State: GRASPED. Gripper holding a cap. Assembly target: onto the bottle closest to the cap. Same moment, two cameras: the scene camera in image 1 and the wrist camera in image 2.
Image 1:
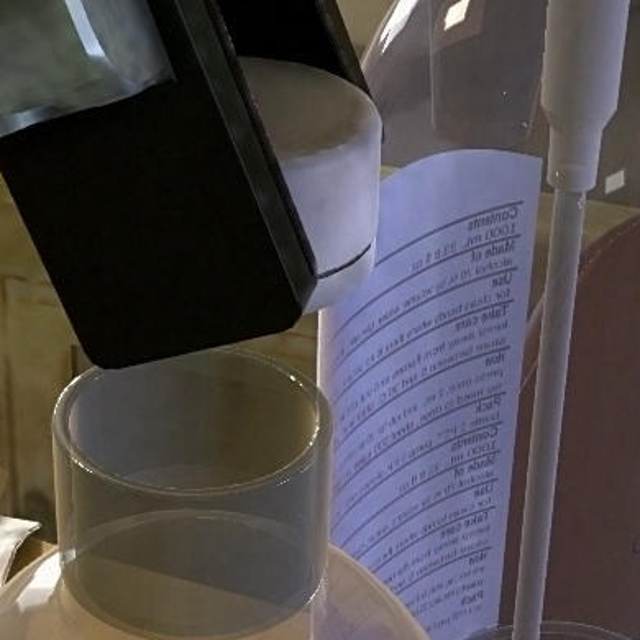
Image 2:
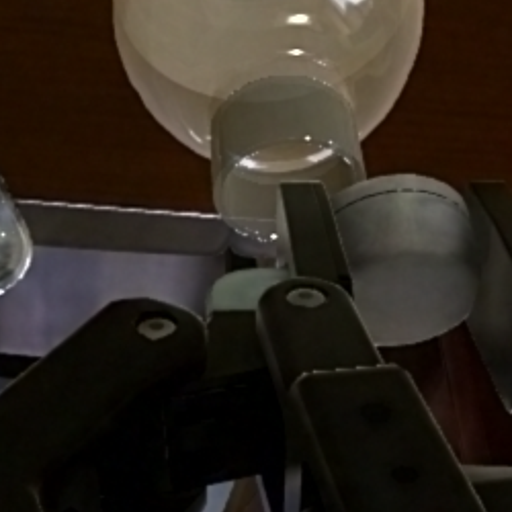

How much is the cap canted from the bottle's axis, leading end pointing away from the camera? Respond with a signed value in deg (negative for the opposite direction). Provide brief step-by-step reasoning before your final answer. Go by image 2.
Leading end at [389, 228]
10 mm back along its center line: [398, 275]
If it were straight, that would be at [398, 275]
The difference has a component of 0.3 px away from the camera
At about 3.9 px/mm, that's 0.3 / 3.9 = 0.1 mm
Its tail end leans asin(0.1 / 10) = 1° that way, so its leading end points toward the camera
=> -1
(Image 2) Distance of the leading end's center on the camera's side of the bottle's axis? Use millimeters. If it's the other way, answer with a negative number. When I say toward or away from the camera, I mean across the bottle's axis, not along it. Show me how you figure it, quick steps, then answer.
Image 2: leading end at [389, 228], bottle at [290, 193]
Image 1: leading end at [236, 254], bottle at [192, 414]
Let g be the gap along the axis, d the offset away from image 2's camera, and s the offset to the right in image 2
s ≈ 15.3 mm
In image 2 it looks 7.7 mm out along the axis: 0.73 g + 0.69 d - 0.04 s = 7.7
In image 1 it looks 4.3 mm across the axis (right is positive): 1.0 d + 0.07 s = 4.3
Solving: g = 8.3 mm, d = 3.2 mm
=> -3.2
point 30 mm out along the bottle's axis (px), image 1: [192, 107]
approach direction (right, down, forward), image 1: [0.00, 0.85, 0.52]
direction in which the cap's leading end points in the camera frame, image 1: [-0.01, 0.85, 0.52]
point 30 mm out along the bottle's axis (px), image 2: [307, 337]
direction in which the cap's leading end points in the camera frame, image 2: [-0.06, -0.68, 0.73]
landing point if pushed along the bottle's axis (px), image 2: [381, 191]
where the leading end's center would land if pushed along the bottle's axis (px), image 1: [235, 331]
